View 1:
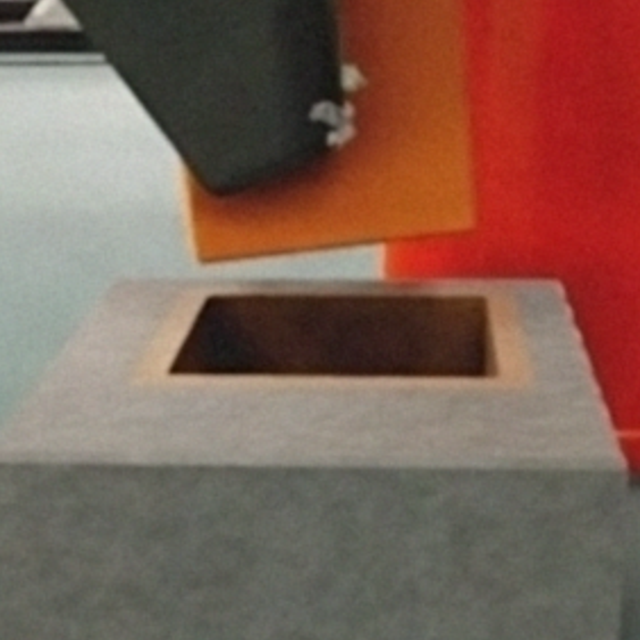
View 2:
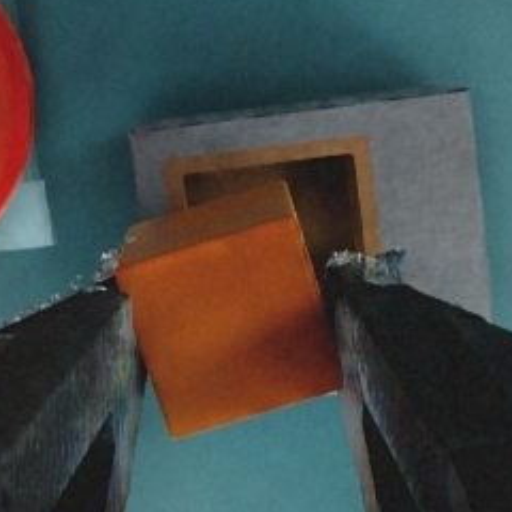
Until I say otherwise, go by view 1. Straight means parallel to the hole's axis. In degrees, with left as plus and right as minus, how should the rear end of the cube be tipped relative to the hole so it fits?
-5°
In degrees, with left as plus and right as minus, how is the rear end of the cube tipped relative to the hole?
+5°
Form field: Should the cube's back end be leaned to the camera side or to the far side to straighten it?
The back end should be leaned 2° to the camera side.
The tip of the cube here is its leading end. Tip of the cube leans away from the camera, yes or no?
No
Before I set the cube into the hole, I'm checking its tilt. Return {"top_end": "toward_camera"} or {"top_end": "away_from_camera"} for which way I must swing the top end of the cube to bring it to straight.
{"top_end": "toward_camera"}
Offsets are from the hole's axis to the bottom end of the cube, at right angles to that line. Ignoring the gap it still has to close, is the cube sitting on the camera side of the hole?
No
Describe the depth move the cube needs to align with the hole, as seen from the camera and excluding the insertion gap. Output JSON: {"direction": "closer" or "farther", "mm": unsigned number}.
{"direction": "closer", "mm": 8}
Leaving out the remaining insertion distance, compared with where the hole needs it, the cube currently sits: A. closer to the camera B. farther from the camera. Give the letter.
B
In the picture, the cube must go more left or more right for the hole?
More right
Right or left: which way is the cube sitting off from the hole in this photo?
left
